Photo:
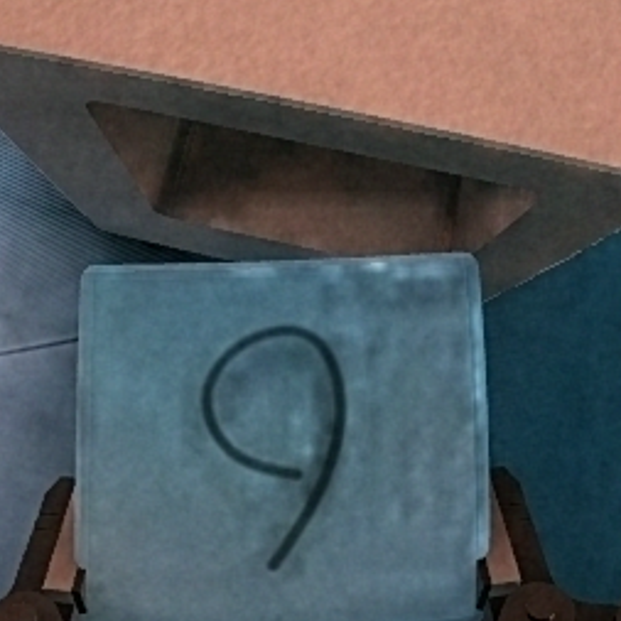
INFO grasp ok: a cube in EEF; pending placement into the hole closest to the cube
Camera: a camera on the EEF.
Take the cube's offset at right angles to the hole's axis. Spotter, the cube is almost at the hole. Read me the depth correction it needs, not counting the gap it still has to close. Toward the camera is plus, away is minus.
+17.8 mm

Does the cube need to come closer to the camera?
Yes.

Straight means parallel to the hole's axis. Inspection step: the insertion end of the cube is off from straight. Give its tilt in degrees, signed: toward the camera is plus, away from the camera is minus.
3°

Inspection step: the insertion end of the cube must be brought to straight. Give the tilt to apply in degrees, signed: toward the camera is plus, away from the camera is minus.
-3°

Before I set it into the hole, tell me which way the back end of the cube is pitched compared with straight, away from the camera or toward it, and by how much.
Away from the camera by 3°

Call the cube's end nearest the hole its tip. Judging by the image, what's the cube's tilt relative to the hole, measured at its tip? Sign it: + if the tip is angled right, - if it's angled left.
-15°

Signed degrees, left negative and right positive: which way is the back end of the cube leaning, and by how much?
+15°

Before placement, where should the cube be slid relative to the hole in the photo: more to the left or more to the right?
It should be slid more to the right.
